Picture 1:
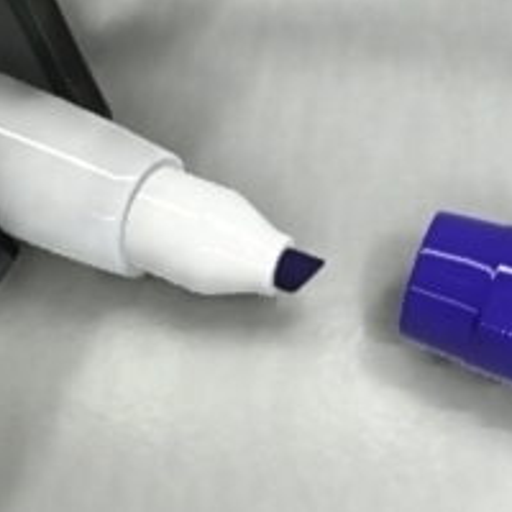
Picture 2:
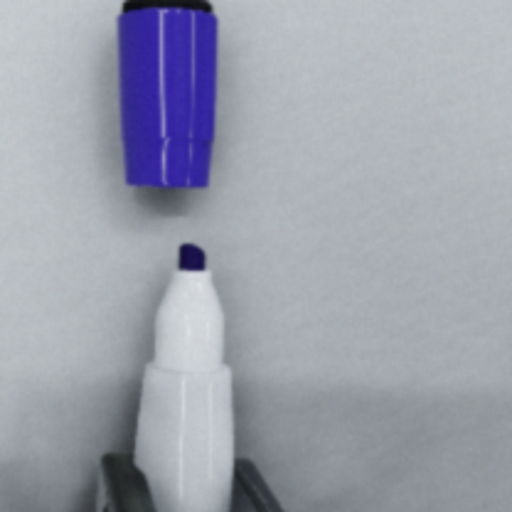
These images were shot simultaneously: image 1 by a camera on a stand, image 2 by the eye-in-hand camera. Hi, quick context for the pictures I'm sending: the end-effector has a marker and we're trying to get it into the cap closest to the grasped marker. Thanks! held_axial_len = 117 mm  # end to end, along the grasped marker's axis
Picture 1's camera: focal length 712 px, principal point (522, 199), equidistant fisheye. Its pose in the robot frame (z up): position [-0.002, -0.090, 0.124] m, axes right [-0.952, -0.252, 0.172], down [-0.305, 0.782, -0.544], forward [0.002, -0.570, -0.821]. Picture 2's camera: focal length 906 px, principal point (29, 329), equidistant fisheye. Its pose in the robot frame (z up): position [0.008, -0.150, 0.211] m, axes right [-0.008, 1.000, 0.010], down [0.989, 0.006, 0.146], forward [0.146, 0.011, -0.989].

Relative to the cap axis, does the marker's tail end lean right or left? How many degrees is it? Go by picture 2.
0.3 deg left
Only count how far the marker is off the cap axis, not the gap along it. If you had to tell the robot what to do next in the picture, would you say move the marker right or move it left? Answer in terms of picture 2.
I'd say move it left.
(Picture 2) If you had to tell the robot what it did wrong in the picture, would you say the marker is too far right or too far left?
I'd say it's too far right.
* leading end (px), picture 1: (322, 274)
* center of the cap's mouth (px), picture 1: (419, 272)
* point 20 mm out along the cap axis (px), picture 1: (255, 216)
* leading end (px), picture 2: (190, 243)
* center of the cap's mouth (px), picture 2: (166, 187)
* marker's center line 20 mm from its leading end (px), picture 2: (186, 357)
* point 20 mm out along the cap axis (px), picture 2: (164, 301)
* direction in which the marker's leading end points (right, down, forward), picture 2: [0.02, -0.99, -0.14]
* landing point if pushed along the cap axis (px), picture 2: (191, 187)
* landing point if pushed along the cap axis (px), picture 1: (406, 303)
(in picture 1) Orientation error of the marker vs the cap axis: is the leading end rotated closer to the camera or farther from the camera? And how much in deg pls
0.3 deg farther
